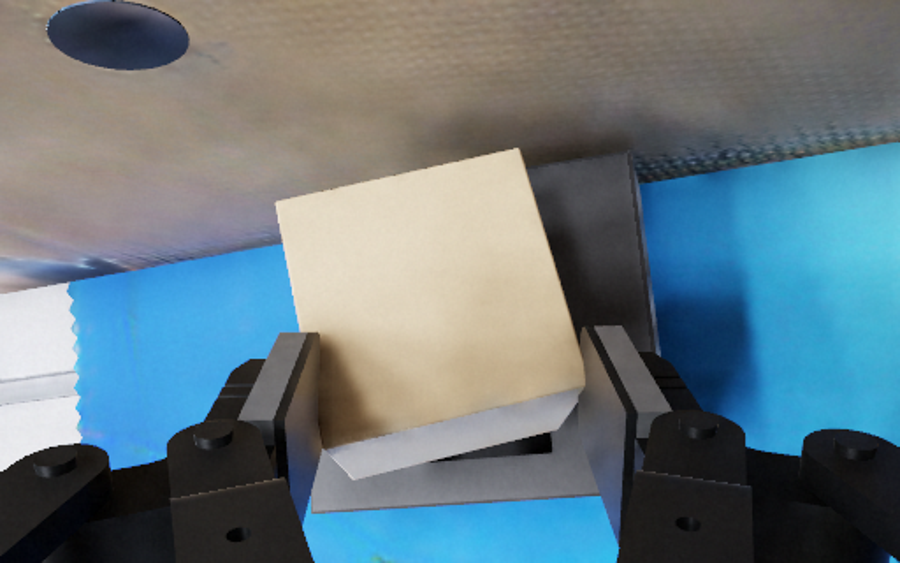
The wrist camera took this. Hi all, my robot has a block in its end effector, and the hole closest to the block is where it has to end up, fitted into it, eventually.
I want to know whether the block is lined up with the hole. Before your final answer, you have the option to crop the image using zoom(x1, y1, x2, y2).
zoom(260, 140, 640, 520)
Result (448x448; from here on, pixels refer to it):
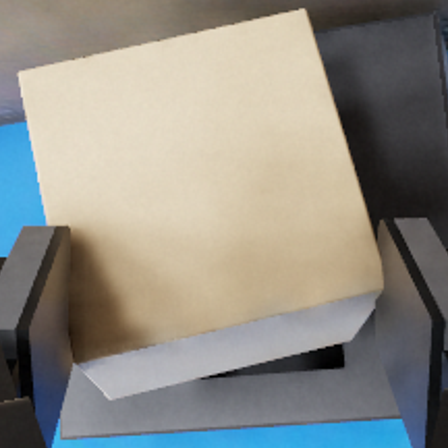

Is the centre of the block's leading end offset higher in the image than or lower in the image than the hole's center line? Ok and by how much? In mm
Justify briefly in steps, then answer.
Leading end at (203, 251), hole at (216, 256)
Gap along the axis ≈ 10.1 mm
Pushed straight in, it lands at (217, 256)
Its miss has a component of 0.4 px up in the image
Scale that way ≈ 4.76 px/mm
Offset = 0.4 / 4.76 = 0.1 mm
Answer: 0.1 mm higher

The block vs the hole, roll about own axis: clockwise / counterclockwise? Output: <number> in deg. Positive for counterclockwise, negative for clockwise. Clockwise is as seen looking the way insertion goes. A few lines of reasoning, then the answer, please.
Across its leading end, its midline runs from (84, 279) to (319, 224)
Matched to the hole, that would run from (82, 258) to (323, 245)
So it's rolled about 10° counterclockwise
Answer: 10

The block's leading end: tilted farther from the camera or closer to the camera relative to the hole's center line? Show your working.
Leading end at (203, 251)
30 mm back along its center line: (200, 209)
If it were straight, that would be at (153, 234)
The difference has a component of 33.4 px closer to the camera
At about 5.42 px/mm, that's 33.4 / 5.42 = 6.2 mm
Its back end leans asin(6.2 / 30) = 12° that way, so its leading end points farther from the camera
Answer: Farther

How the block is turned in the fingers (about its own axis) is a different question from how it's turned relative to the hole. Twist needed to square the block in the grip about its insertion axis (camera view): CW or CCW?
CW

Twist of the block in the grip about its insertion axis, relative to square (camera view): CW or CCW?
CCW

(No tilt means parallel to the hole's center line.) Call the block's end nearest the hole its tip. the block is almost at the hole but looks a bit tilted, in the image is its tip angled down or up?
its tip is angled down.

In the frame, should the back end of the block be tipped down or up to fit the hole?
down

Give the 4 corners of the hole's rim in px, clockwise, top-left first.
(100, 156), (321, 125), (345, 368), (111, 385)

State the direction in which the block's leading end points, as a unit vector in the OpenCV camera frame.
[0.00, 0.33, 0.95]

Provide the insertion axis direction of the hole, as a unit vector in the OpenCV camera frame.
[0.27, 0.18, 0.95]

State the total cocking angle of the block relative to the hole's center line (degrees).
18
